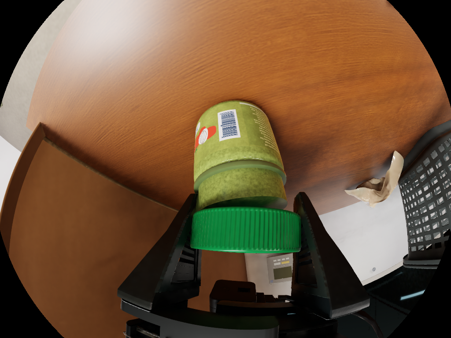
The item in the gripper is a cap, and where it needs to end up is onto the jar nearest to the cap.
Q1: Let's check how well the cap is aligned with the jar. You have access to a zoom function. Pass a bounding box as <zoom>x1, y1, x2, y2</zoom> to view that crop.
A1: <zoom>150, 120, 330, 300</zoom>
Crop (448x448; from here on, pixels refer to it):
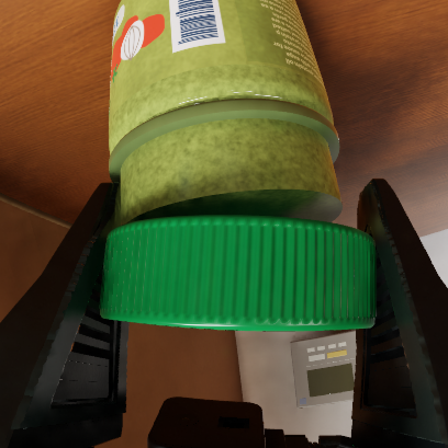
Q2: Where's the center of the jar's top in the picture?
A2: (232, 230)
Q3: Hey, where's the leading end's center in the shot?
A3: (240, 251)
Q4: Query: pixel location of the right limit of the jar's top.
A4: (341, 214)
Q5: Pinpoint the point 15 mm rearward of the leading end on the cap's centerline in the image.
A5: (237, 310)
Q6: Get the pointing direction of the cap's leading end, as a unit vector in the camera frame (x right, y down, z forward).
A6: [0.08, -0.87, 0.49]
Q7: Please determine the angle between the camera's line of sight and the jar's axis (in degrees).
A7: 75°
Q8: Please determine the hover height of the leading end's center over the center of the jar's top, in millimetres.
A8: 7 mm
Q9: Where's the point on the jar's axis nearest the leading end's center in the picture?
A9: (235, 255)
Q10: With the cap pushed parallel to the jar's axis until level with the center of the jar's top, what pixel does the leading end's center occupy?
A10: (237, 226)
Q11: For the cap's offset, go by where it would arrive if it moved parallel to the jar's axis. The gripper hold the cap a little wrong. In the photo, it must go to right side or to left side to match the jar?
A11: Left side
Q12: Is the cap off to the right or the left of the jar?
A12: It's off to the right.
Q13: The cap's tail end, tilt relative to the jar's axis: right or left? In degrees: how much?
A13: Left, 9°
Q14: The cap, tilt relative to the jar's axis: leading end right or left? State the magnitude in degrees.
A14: Right, 9°
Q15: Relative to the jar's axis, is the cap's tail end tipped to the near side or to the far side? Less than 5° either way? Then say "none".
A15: none
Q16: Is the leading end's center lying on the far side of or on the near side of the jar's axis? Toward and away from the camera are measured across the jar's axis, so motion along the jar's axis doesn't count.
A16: Near side
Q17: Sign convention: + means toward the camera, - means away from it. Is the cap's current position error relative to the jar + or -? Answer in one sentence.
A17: The error is +.
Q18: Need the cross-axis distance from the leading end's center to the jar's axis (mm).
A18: 4 mm
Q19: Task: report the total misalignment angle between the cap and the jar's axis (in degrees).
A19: 9°
